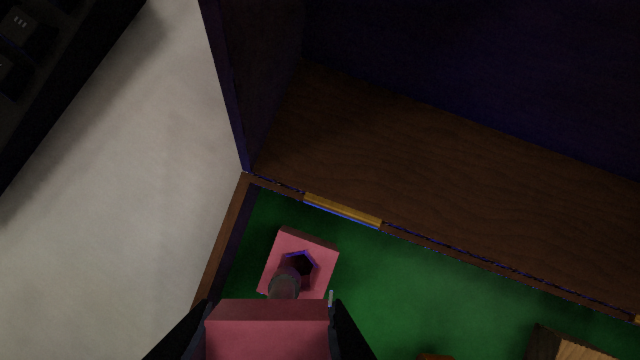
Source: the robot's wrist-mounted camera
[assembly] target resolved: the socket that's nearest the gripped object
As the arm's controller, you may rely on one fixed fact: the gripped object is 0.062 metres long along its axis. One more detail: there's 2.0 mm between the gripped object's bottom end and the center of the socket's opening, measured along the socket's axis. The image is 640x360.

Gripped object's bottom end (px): (286, 280)
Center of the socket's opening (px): (297, 272)
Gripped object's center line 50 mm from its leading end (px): (272, 326)
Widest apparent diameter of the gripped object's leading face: 29 px
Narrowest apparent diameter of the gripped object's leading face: 29 px
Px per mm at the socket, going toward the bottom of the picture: 2.5
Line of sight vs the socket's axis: 12°
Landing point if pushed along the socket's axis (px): (287, 279)
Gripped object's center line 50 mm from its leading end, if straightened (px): (274, 322)

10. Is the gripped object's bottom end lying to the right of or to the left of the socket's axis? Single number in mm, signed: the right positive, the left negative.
-4

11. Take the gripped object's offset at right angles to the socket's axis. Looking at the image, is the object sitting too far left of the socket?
Yes

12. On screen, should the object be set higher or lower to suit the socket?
higher

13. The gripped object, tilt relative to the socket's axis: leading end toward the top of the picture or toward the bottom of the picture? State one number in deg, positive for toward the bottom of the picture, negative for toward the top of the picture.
-1

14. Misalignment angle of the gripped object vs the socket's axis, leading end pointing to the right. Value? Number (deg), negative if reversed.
+1
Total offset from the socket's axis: 5 mm
